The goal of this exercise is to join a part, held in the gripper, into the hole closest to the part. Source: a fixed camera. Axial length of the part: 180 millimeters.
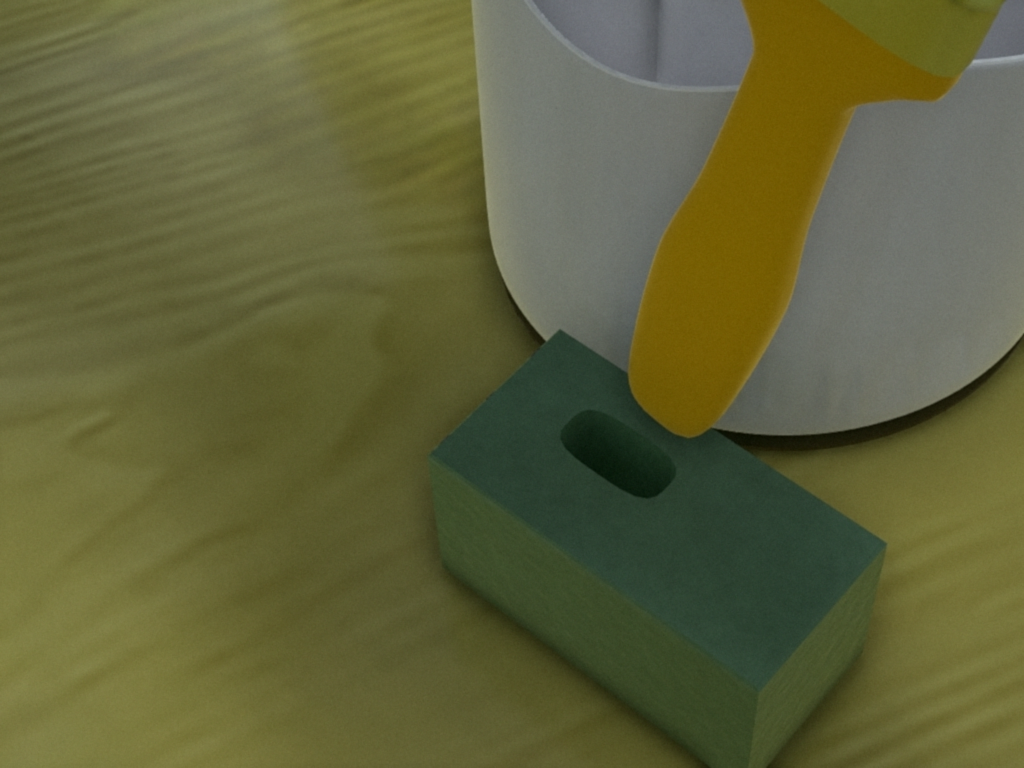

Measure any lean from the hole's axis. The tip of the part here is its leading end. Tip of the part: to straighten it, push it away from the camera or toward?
Toward

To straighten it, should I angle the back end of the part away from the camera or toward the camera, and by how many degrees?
Away from the camera, 7 degrees

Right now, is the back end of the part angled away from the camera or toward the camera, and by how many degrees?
Toward the camera, 7 degrees

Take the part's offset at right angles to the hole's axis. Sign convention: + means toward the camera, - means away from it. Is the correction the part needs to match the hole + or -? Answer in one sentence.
The correction is +.

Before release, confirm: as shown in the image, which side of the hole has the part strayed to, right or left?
Right

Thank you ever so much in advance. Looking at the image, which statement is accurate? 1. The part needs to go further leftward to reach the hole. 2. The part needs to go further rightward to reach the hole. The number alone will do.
1

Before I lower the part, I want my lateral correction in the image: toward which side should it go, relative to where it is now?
The left.

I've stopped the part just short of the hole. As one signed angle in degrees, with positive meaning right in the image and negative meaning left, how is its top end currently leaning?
10°

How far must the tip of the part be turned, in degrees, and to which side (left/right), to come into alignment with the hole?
10 degrees, right
